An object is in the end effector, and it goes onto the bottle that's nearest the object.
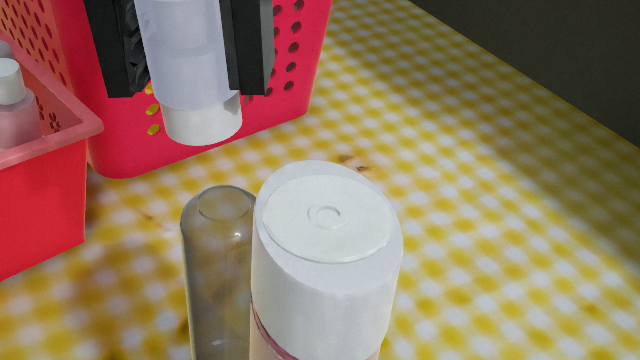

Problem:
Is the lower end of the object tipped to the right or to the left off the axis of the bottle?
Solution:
right
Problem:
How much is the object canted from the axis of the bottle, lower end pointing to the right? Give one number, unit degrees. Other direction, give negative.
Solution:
6.2
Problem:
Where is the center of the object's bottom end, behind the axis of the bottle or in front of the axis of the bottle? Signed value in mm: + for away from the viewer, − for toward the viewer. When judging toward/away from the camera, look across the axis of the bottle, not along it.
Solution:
-0.6
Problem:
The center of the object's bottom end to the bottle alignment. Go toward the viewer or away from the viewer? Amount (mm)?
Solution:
0.6 mm away
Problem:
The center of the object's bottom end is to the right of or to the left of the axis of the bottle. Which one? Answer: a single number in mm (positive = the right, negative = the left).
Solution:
-5.5
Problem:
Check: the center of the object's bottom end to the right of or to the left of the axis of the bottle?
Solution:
left
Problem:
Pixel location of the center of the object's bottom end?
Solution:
[204, 123]
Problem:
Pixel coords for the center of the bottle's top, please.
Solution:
[224, 201]
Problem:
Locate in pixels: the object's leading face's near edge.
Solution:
[204, 145]
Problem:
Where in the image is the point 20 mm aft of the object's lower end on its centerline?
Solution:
[193, 64]
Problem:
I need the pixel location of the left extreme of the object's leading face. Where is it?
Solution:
[165, 127]
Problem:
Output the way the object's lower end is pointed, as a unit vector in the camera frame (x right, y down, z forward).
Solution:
[0.03, 0.78, 0.63]
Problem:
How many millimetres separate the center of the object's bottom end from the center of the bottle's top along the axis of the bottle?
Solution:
32.2 mm
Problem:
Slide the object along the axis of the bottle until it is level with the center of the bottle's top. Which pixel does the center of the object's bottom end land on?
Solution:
[207, 203]
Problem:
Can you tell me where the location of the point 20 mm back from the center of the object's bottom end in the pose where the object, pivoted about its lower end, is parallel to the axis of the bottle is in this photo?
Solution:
[201, 64]
